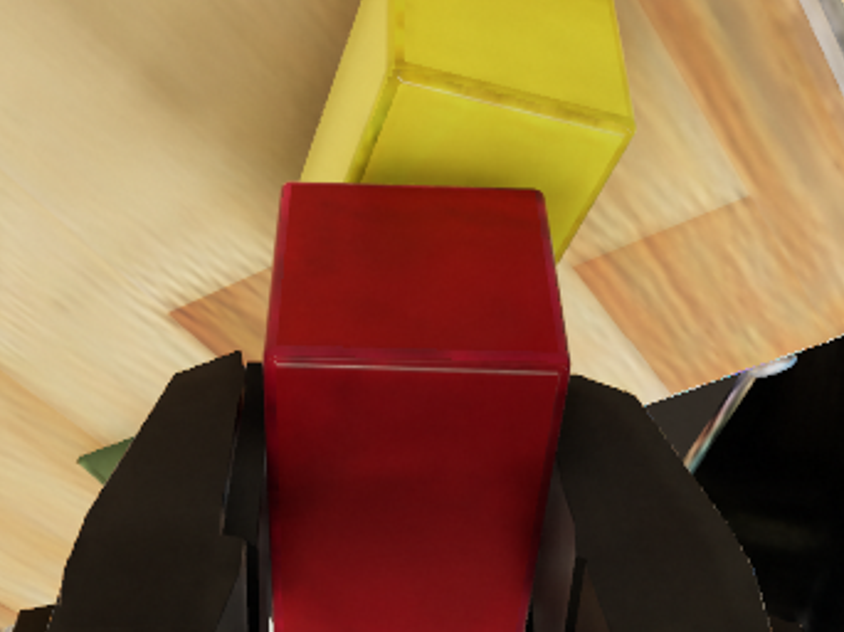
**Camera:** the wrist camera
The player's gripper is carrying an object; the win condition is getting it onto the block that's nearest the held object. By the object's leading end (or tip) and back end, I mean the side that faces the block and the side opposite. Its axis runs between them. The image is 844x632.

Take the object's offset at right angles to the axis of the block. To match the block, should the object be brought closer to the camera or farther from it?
Closer
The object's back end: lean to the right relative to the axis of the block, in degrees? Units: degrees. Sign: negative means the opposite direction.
0
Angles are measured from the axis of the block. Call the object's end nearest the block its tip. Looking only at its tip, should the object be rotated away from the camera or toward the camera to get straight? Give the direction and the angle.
Toward the camera, 8°
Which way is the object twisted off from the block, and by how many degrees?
Counterclockwise, 15°
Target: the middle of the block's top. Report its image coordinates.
[430, 281]
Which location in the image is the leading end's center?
[401, 377]
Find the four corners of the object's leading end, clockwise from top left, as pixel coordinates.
[279, 175], [545, 183], [496, 535], [287, 530]
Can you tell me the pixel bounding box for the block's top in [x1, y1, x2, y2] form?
[261, 66, 644, 438]
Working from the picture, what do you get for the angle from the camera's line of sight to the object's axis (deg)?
43°
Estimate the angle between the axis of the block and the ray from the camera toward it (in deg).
48°
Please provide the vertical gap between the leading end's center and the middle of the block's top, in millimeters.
7.2 mm
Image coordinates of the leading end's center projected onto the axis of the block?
[432, 325]
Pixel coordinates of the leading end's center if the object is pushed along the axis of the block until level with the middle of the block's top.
[401, 334]
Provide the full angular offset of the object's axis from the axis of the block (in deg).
8°
